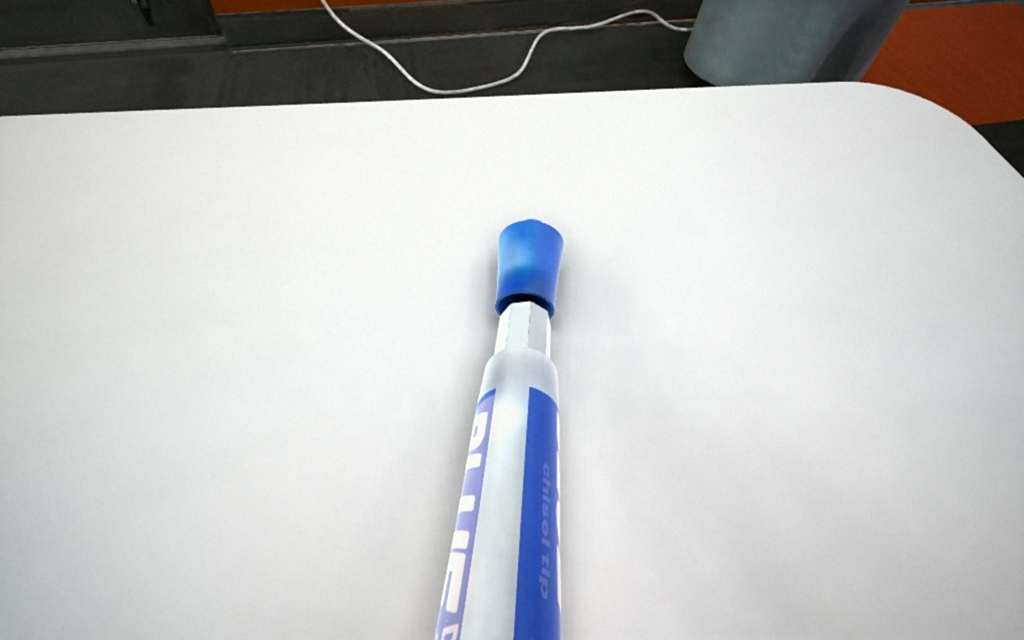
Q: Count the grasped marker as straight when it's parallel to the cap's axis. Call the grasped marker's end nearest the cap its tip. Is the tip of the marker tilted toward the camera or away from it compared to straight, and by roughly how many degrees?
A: Away from the camera, 19°

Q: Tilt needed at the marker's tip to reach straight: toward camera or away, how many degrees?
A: Toward, 19°

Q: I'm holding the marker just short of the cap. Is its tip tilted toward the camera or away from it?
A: Away from the camera.

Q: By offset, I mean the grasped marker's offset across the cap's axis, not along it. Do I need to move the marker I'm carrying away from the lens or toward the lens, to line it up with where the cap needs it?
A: I need to move it away from the lens.

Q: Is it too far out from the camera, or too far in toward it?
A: Too far in toward the camera, 2.8 mm.
